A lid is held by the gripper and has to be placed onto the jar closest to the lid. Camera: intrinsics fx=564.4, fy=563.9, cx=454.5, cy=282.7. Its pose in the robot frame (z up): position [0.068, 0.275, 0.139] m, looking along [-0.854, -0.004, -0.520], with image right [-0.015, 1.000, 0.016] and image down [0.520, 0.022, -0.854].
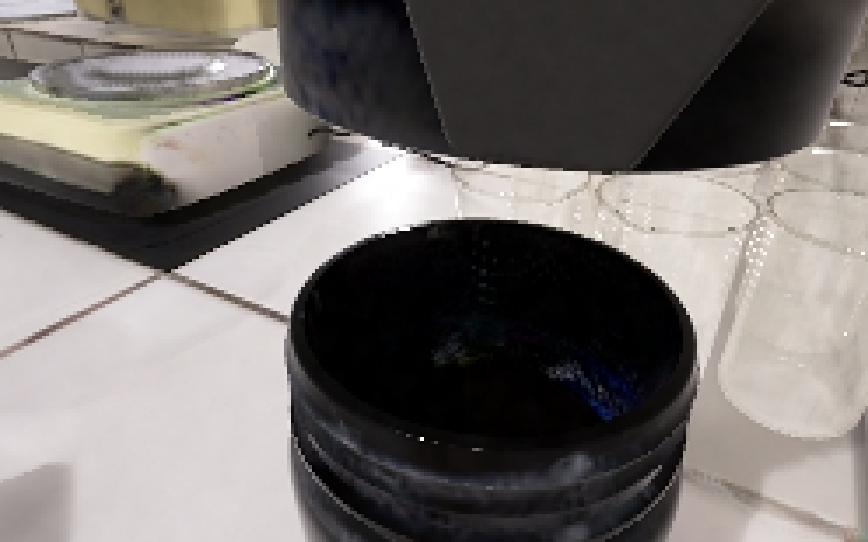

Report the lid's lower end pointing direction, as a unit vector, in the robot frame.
[0.00, -0.03, -1.00]
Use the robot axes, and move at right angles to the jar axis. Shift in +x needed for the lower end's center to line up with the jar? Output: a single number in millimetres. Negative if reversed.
7.2
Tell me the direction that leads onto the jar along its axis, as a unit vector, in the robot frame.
[0.00, 0.00, -1.00]
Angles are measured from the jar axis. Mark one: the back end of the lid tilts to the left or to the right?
right
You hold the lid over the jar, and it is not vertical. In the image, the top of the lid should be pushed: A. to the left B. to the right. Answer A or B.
A
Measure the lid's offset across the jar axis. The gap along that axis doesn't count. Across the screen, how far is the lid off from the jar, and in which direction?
4.7 mm to the right
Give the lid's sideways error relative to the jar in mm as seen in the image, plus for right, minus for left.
+4.7 mm
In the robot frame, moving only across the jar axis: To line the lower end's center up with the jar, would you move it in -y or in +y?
-y
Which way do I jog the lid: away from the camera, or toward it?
toward
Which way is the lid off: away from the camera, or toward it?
away
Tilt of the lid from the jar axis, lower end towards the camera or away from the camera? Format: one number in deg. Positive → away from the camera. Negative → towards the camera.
0
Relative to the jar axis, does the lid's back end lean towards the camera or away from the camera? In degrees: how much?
0°
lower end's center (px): (540,87)
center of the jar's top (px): (490,299)
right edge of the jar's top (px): (695,314)
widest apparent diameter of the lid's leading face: 537 px
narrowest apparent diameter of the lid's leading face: 122 px
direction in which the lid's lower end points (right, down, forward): [-0.04, 0.86, 0.52]
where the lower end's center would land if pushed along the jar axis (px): (522,274)
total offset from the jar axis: 9.0 mm
